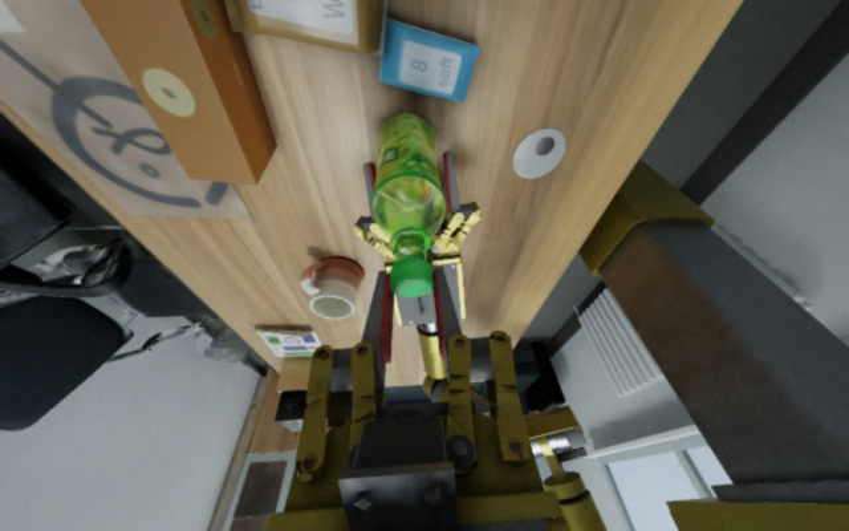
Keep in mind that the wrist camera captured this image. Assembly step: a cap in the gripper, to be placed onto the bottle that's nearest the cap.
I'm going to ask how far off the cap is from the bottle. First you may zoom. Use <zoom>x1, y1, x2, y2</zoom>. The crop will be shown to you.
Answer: <zoom>330, 190, 470, 330</zoom>
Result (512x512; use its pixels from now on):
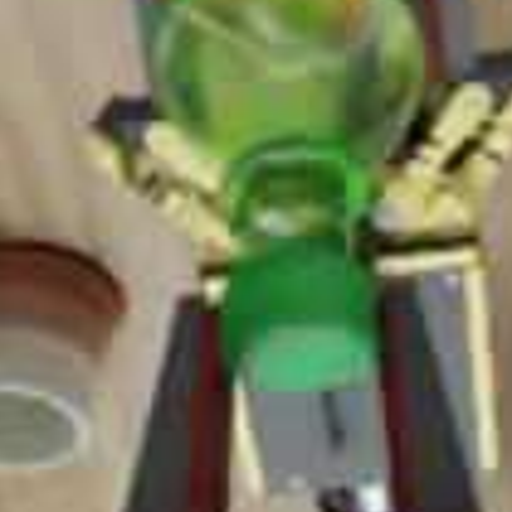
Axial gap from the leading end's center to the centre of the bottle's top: 11.2 mm
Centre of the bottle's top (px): (296, 244)
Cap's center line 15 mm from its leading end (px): (300, 353)
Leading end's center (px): (297, 284)
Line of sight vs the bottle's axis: 47°

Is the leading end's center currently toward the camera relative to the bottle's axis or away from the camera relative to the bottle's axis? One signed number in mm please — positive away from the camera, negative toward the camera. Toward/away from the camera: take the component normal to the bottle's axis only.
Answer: -0.4

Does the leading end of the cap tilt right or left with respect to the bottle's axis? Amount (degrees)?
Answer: 0°
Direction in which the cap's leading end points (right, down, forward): [-0.06, -0.86, 0.51]
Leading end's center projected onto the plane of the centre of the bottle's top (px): (296, 243)
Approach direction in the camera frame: [-0.06, -0.75, 0.66]

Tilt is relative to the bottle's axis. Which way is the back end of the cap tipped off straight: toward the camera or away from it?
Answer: The back end is tipped away from the camera.

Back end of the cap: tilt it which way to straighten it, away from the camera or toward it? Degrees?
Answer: Toward the camera, 10°
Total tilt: 10°
